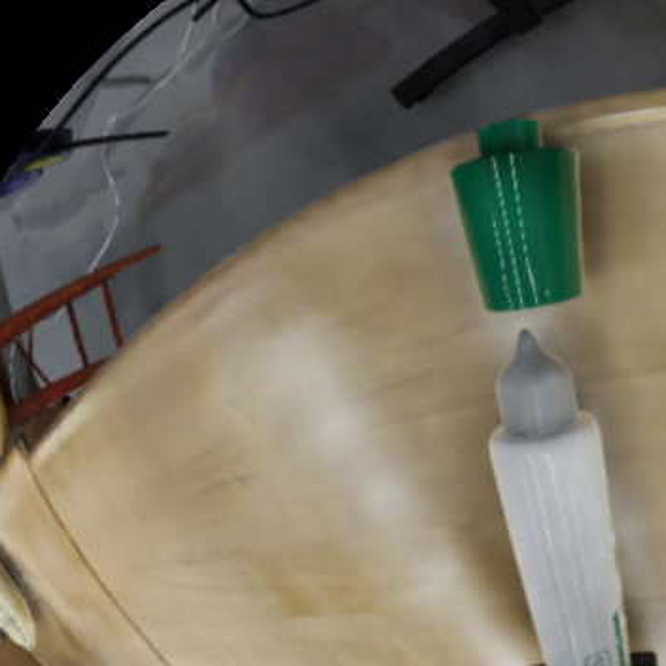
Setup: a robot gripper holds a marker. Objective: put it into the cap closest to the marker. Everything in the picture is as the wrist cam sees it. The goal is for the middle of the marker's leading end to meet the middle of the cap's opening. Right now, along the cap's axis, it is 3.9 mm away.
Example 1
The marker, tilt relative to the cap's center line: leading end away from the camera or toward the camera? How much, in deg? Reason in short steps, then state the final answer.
Leading end at (524, 329)
50 mm back along its center line: (576, 601)
If it were straight, that would be at (570, 582)
The difference has a component of 20.3 px toward the camera
At about 3.49 px/mm, that's 20.3 / 3.49 = 5.8 mm
Its rear end leans asin(5.8 / 50) = 7° that way, so its leading end points away from the camera
=> away, 7 degrees
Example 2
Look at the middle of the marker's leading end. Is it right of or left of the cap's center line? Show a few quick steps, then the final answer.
Leading end at (524, 329), cap at (533, 300)
Gap along the axis ≈ 3.9 mm
Pushed straight in, it lands at (519, 304)
Its miss has a component of 14.6 px left
Scale that way ≈ 6.88 px/mm
Offset = 14.6 / 6.88 = 2.1 mm
=> left
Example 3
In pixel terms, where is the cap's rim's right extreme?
(579, 293)
